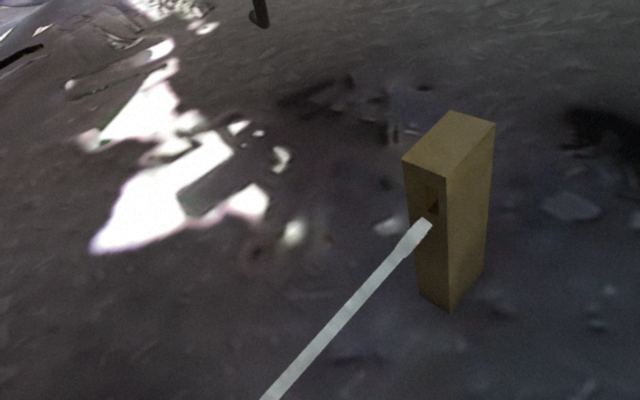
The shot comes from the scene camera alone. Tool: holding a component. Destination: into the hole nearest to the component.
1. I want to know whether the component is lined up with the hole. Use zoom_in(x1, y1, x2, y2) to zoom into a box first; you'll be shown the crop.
zoom_in(320, 100, 510, 290)
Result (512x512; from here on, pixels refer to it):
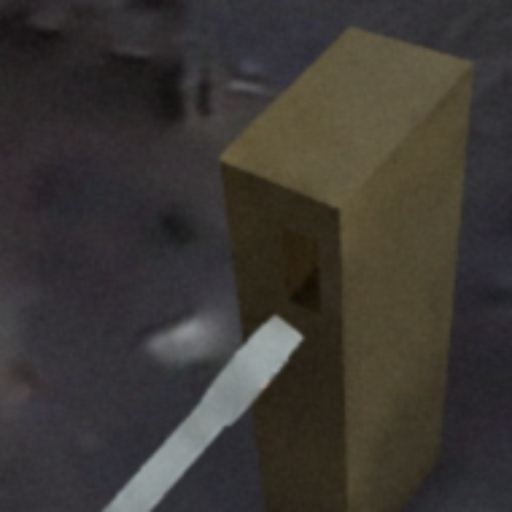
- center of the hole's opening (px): [301, 272]
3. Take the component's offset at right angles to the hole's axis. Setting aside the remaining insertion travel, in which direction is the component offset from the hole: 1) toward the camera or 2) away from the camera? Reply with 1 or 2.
2
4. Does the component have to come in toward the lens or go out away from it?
in
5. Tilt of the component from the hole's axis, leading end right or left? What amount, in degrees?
0 deg
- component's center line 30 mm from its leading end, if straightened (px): [148, 488]
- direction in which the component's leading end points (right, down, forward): [0.68, -0.63, 0.37]
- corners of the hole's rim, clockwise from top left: [281, 225], [317, 241], [321, 316], [287, 300]
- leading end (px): [281, 337]
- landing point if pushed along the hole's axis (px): [311, 303]
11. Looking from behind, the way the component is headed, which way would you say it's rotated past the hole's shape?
Clockwise.
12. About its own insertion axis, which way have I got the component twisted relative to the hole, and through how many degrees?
Clockwise, through 23 degrees.
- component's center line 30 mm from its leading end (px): [148, 487]
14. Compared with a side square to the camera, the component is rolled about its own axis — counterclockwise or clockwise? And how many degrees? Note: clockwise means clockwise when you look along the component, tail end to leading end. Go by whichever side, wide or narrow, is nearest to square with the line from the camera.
counterclockwise, 4 deg
